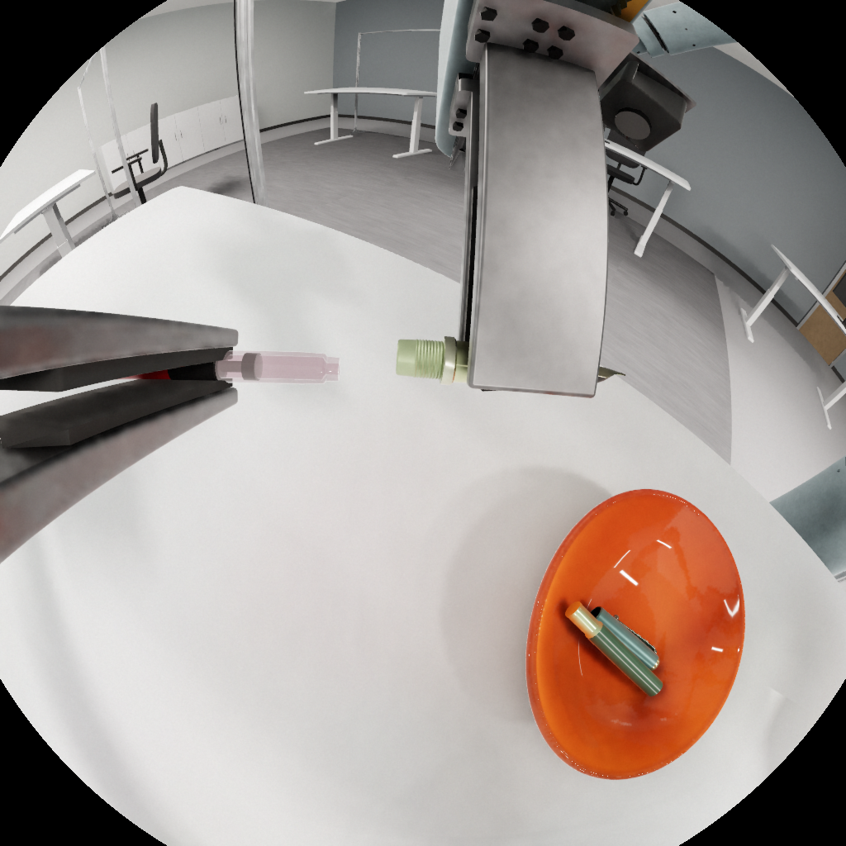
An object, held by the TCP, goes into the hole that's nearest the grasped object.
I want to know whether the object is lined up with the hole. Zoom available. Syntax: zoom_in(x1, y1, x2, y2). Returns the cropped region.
zoom_in(210, 270, 450, 510)
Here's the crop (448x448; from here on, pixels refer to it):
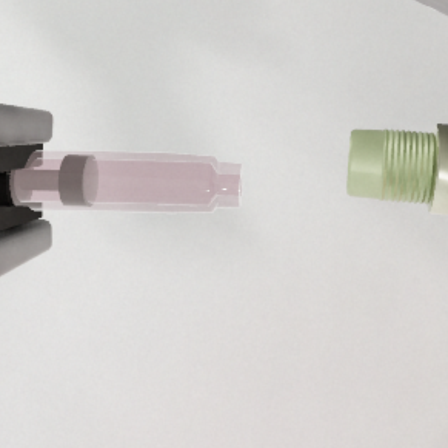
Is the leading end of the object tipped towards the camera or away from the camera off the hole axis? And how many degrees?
away, 6 degrees
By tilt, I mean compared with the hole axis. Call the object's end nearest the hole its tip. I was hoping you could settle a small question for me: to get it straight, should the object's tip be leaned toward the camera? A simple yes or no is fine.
Yes
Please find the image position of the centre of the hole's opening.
(348, 162)
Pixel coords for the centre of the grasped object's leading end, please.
(241, 185)
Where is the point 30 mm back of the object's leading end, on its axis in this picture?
(19, 180)
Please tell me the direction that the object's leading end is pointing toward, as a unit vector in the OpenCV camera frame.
[0.99, 0.04, 0.16]
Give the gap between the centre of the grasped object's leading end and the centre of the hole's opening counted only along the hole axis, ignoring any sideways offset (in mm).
13.2 mm
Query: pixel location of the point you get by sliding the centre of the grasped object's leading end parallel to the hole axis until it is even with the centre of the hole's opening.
(346, 191)
